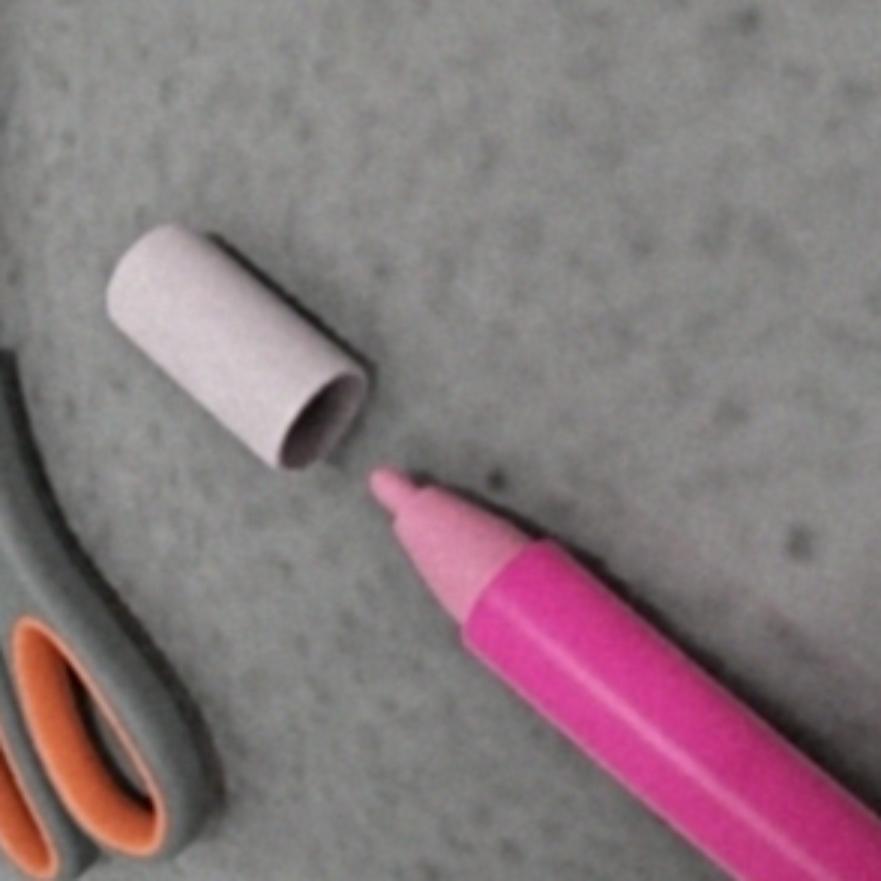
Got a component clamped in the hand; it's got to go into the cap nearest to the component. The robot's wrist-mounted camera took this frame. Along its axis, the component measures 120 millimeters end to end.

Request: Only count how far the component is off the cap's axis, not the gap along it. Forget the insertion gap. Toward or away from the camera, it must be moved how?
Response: Toward the camera
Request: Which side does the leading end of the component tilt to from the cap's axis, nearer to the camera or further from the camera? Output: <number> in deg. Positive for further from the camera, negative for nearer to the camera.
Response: 4
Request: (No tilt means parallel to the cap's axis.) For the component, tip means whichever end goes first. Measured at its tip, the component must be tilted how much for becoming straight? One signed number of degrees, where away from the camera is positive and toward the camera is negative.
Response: -4°
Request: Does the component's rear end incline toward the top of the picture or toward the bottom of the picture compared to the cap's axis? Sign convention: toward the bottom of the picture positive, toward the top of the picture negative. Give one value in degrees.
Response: 2
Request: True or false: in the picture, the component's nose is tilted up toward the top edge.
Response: True
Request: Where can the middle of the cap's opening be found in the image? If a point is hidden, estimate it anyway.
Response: [322, 422]
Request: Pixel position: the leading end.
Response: [378, 475]
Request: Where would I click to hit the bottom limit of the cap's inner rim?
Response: [285, 468]
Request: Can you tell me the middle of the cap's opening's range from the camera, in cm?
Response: 14.8 cm
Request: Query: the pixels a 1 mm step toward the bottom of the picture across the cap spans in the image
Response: 8.2
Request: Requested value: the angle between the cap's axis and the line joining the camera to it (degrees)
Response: 65°
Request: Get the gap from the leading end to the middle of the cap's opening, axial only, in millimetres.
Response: 10 mm
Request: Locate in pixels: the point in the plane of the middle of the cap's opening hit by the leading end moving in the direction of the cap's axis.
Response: [323, 428]
